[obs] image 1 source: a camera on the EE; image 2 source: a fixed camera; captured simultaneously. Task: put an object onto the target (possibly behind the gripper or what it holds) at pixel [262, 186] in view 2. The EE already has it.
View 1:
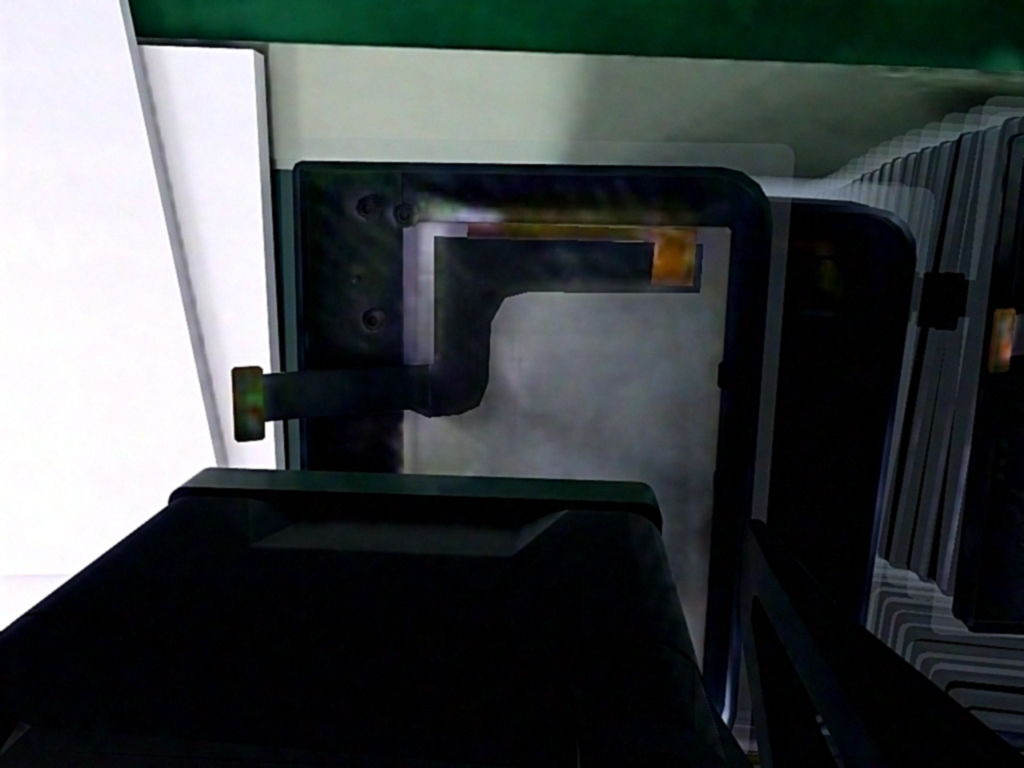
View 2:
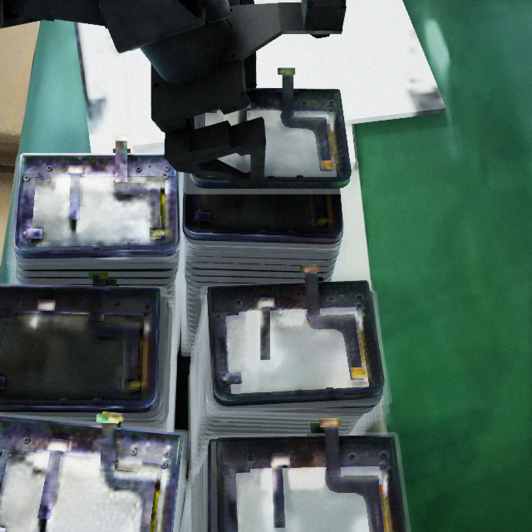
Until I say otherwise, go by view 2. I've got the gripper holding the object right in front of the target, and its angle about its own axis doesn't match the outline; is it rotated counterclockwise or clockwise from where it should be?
It's rotated 2° counterclockwise from where it should be.
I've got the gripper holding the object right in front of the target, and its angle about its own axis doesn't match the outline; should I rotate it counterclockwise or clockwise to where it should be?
Rotate it 2° clockwise.
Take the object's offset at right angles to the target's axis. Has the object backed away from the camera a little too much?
Yes
